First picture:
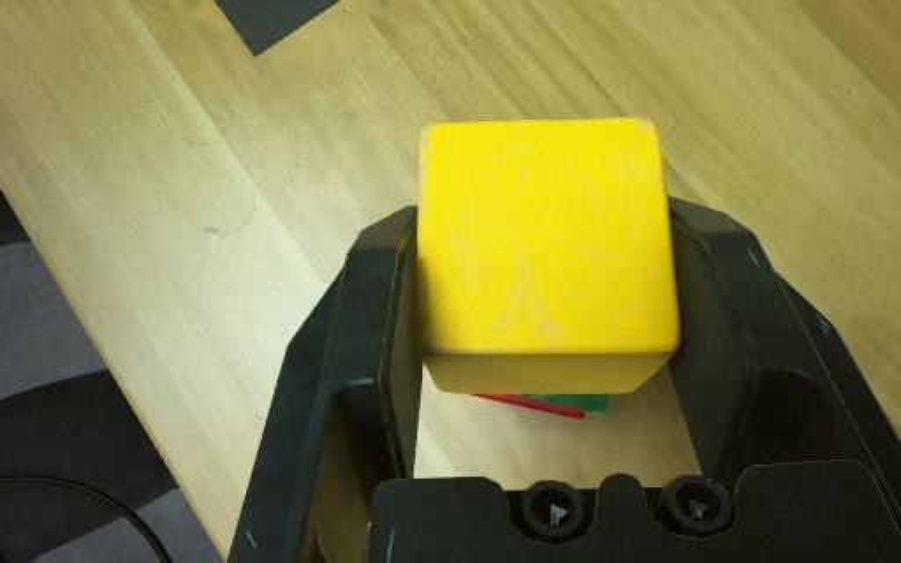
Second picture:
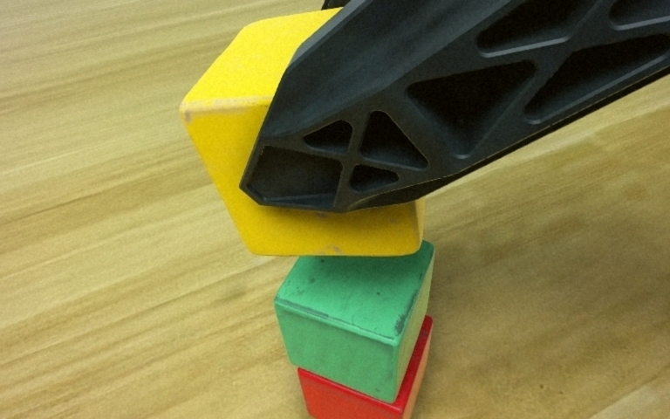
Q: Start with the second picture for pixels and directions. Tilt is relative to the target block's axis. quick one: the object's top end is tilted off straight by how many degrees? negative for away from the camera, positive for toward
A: -3.0°
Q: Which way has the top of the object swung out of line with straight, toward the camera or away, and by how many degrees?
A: Away from the camera, 3.0°
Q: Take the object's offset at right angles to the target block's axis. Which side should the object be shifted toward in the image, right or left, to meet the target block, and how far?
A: Right, 2 mm
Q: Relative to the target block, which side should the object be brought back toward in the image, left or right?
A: Right
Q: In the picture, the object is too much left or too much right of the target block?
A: Too much left
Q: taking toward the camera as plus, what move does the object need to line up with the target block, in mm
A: -5 mm
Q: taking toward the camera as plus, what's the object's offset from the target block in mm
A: +5 mm
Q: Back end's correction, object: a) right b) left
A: a
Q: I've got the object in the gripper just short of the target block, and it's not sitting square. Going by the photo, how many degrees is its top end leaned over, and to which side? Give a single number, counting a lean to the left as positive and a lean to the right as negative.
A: 8.3°
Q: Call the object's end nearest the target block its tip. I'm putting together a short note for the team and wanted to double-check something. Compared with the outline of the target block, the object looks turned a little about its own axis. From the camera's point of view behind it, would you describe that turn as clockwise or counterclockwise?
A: Counterclockwise
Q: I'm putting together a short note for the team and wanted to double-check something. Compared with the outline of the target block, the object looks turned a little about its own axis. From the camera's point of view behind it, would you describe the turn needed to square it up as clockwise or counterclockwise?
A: Clockwise
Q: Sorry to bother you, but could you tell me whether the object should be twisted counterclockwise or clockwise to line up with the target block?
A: Clockwise
